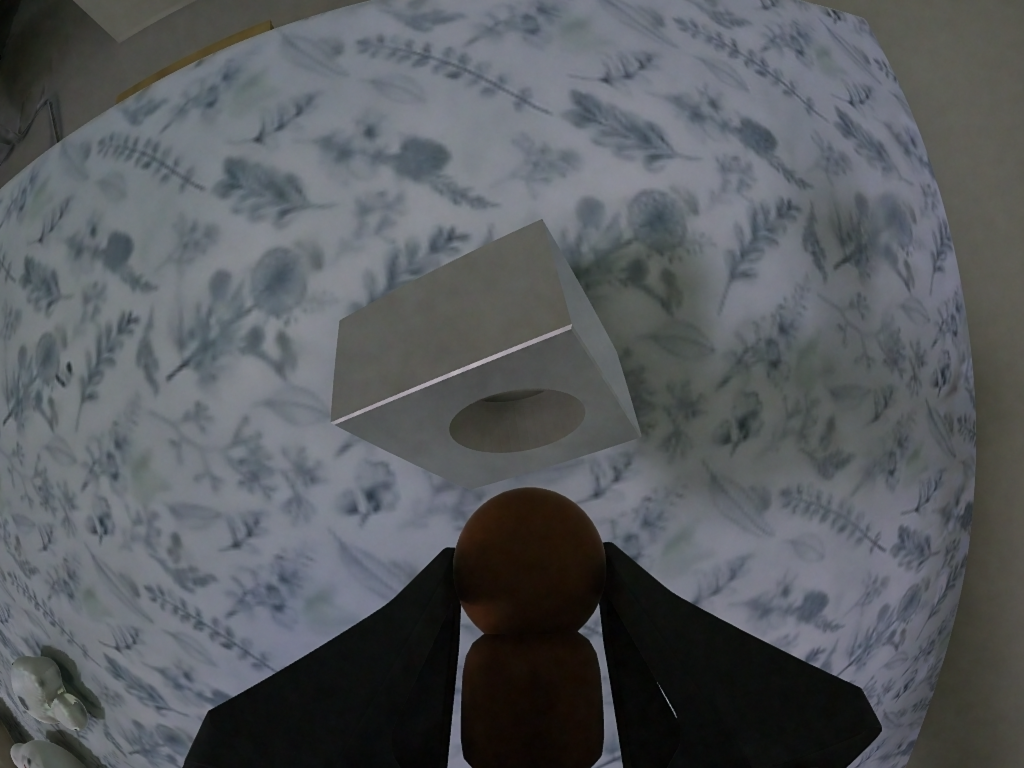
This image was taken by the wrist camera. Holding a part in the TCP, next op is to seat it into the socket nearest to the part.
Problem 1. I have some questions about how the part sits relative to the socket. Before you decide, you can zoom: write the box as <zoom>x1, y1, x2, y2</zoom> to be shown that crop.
<zoom>160, 158, 770, 768</zoom>
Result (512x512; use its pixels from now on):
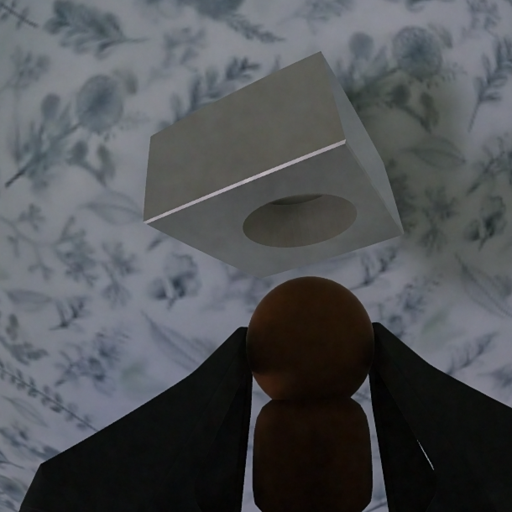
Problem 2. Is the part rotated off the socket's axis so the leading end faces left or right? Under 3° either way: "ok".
right
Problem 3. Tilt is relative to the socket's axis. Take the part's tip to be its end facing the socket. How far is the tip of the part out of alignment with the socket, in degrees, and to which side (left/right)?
7 degrees, right
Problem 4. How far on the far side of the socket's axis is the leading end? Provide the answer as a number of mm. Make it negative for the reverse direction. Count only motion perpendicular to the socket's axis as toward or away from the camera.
-1
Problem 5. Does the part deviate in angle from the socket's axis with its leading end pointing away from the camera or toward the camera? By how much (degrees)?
2° toward
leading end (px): [308, 278]
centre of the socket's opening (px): [300, 223]
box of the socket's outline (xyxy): [242, 193, 357, 247]
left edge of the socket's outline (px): [243, 232]
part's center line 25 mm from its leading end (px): [310, 363]
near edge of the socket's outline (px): [296, 195]
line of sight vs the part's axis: 74°
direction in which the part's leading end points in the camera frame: [-0.01, -0.87, 0.49]
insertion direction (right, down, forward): [-0.13, -0.85, 0.52]
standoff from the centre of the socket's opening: 19 mm
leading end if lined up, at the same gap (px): [309, 279]
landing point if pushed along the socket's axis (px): [299, 222]
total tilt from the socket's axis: 7°
